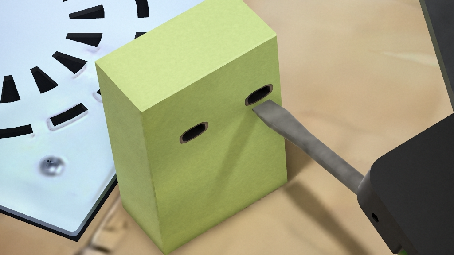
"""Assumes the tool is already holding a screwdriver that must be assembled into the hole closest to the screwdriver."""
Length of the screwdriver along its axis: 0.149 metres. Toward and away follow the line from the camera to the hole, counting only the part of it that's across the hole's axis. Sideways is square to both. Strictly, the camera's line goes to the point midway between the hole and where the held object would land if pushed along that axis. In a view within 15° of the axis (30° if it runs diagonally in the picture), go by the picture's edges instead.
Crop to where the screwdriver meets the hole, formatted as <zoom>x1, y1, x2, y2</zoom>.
<zoom>220, 80, 330, 190</zoom>
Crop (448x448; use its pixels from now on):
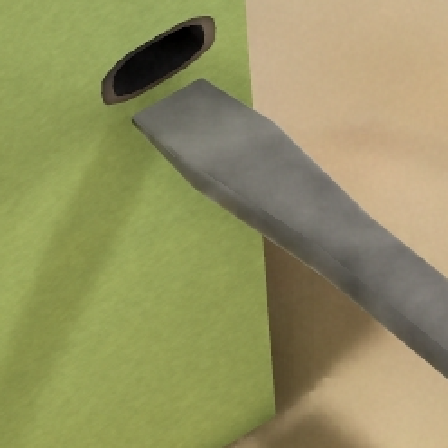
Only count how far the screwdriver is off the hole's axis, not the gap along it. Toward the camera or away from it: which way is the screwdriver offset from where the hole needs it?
Away
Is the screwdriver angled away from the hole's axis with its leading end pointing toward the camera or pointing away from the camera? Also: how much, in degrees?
12° away
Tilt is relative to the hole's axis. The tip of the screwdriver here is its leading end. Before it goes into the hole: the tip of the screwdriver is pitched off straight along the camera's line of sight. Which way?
Away from the lens
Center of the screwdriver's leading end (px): (167, 100)
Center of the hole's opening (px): (158, 59)
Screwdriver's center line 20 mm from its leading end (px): (305, 212)
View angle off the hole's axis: 56°
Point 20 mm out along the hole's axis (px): (304, 207)
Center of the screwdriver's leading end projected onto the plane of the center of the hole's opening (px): (150, 83)
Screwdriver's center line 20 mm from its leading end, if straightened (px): (313, 248)
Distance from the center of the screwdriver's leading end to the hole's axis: 3 mm
